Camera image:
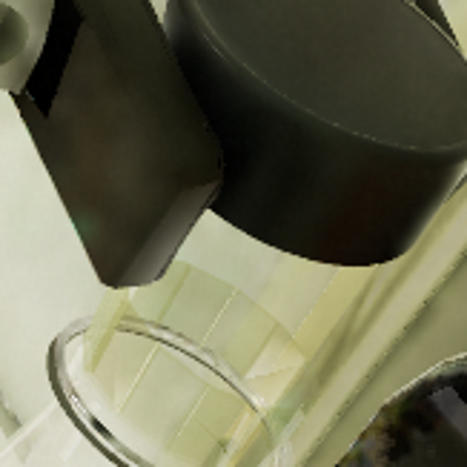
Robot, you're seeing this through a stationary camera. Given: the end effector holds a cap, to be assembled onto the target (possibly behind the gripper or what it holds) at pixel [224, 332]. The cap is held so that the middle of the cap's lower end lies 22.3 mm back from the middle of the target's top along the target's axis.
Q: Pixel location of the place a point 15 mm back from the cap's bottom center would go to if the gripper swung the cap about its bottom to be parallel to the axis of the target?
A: (358, 39)

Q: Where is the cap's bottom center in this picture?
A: (287, 161)

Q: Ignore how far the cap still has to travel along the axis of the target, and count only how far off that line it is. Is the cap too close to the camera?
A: No.

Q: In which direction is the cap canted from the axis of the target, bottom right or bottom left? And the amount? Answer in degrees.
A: Right, 4.8°

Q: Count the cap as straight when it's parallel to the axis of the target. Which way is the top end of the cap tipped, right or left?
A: It's tipped left.

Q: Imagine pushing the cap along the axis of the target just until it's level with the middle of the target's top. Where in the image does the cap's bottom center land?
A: (201, 307)

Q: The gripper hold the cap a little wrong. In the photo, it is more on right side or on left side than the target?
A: Left side

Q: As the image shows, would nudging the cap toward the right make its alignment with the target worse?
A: No

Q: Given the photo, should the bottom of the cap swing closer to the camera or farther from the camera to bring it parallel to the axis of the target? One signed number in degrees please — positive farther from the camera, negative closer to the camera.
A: -13.1

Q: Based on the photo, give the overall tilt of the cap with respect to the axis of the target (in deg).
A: 14.0°
